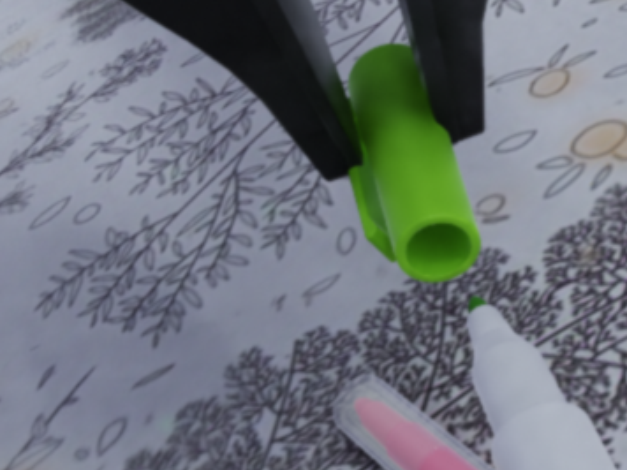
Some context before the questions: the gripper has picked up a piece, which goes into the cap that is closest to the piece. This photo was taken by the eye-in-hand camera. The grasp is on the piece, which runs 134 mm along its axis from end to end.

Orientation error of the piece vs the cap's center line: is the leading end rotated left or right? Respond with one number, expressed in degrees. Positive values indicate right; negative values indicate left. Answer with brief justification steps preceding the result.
Leading end at [473, 297]
20 mm back along its center line: [529, 417]
If it were straight, that would be at [511, 425]
The difference has a component of 19.8 px right
At about 10.16 px/mm, that's 19.8 / 10.16 = 1.9 mm
Its back end leans asin(1.9 / 20) = 5° that way, so its leading end points left
Final answer: -5
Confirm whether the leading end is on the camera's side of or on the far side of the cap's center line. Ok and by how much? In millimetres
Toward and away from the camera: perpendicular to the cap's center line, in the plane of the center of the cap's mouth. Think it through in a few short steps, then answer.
Leading end at [473, 297], cap at [438, 249]
Gap along the axis ≈ 26.3 mm
Pushed straight in, it lands at [432, 161]
Its miss has a component of 86.5 px towards the camera
Scale that way ≈ 6.44 px/mm
Offset = 86.5 / 6.44 = 13.4 mm
Final answer: camera's side, 13.4 mm
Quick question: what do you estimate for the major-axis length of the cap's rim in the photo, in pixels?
66 px
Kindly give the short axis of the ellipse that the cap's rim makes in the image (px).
51 px
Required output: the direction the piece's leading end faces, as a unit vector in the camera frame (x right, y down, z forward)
[-0.23, -0.66, 0.72]
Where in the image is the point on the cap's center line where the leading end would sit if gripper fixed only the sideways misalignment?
[477, 388]
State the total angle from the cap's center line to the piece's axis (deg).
6°
